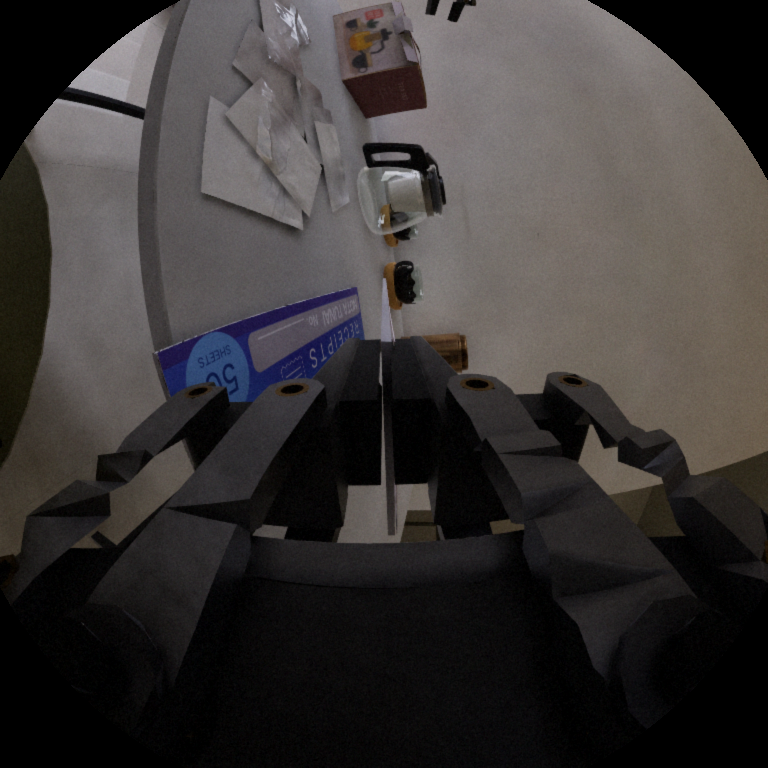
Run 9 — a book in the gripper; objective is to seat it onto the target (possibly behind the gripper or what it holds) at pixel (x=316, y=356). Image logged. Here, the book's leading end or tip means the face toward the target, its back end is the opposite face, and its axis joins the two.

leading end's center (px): [384, 348]
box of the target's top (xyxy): [154, 286, 368, 530]
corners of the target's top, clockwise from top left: [154, 353], [357, 286], [368, 358], [232, 530]
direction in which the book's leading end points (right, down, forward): [-1.00, 0.03, 0.01]
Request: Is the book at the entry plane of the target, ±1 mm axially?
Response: no
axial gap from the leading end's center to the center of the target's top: 53 mm
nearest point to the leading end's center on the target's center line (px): [380, 350]
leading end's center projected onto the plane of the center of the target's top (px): [323, 353]
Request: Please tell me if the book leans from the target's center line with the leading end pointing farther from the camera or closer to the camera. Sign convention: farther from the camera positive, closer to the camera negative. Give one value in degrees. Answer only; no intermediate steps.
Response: -13
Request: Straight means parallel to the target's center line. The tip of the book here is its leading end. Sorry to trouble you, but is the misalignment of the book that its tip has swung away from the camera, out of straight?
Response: No
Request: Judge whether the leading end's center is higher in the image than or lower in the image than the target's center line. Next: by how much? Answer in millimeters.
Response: higher, 2 mm
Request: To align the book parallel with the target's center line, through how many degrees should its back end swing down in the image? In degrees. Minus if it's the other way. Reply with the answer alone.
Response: -3
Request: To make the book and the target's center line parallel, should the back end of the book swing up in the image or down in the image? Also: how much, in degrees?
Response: up, 3 degrees
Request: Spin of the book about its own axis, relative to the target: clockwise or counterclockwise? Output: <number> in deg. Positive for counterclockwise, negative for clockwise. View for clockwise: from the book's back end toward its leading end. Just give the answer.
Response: 3
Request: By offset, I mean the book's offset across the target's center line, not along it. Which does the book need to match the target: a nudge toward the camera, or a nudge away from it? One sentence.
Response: It needs a nudge toward the camera.
